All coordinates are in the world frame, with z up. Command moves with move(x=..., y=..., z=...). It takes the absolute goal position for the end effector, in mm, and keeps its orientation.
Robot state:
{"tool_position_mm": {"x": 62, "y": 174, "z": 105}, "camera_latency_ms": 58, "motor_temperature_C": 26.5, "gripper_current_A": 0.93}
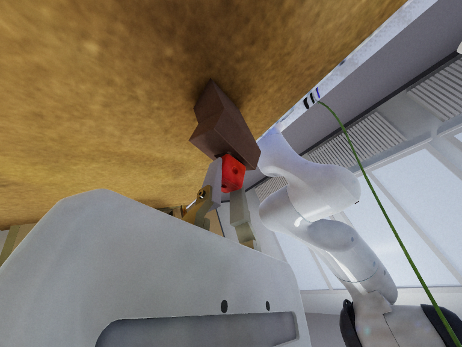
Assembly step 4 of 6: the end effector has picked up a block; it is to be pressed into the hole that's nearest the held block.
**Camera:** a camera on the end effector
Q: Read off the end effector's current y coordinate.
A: 174 mm
